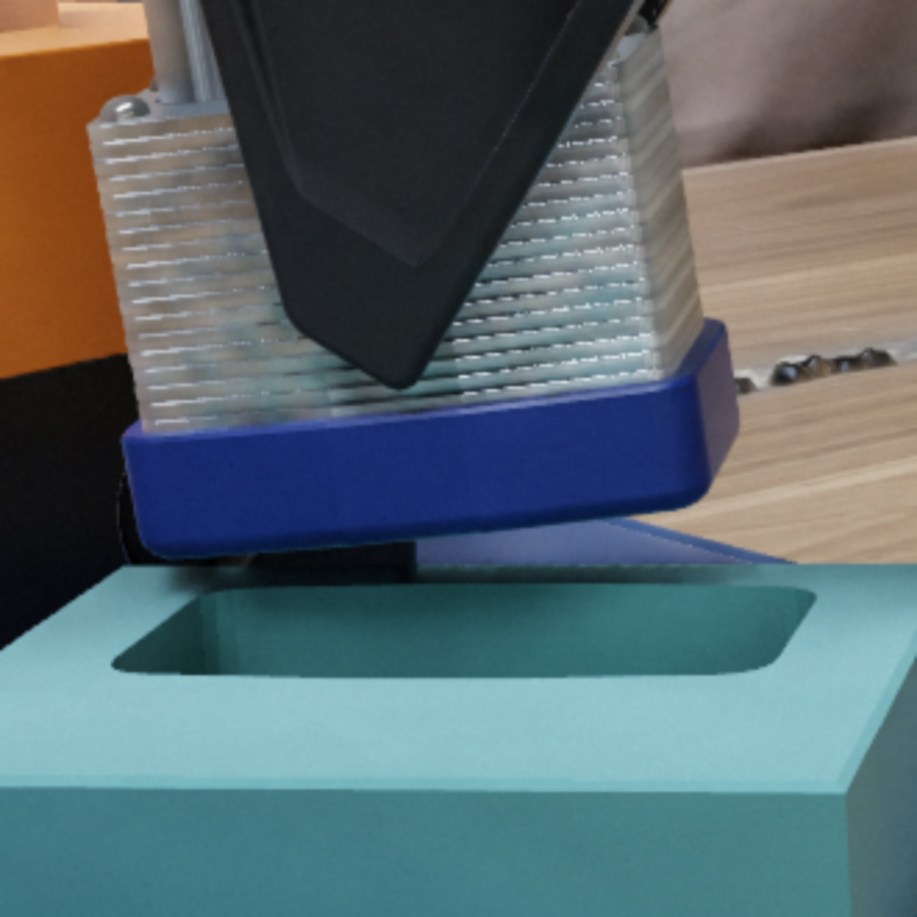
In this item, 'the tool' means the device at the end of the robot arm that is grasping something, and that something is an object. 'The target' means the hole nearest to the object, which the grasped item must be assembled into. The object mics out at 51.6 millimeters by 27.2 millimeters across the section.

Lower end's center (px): (448, 501)
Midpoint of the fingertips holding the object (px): (377, 319)
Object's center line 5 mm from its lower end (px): (439, 448)
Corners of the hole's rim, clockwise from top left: (88, 678), (212, 584), (827, 582), (764, 679)
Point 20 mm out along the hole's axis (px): (454, 392)
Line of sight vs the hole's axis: 76°
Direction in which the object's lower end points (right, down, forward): [0.14, 0.96, 0.22]
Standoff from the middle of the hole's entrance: 0.005 m
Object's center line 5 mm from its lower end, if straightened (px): (444, 446)
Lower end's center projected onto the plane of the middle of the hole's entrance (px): (452, 560)
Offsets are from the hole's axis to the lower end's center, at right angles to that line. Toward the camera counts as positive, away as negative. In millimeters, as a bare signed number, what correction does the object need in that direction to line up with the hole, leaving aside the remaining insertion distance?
25
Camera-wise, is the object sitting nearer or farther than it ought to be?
farther
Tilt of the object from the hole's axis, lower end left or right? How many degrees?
Right, 6°
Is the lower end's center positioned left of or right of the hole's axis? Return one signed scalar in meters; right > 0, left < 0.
-0.001
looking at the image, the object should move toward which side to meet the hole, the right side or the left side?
the right side
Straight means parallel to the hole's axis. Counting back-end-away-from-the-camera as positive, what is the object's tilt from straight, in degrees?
-3 degrees
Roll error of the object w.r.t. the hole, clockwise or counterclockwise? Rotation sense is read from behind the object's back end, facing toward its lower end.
Counterclockwise
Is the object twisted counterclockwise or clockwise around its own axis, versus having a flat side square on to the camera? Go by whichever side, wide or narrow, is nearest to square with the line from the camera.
Clockwise
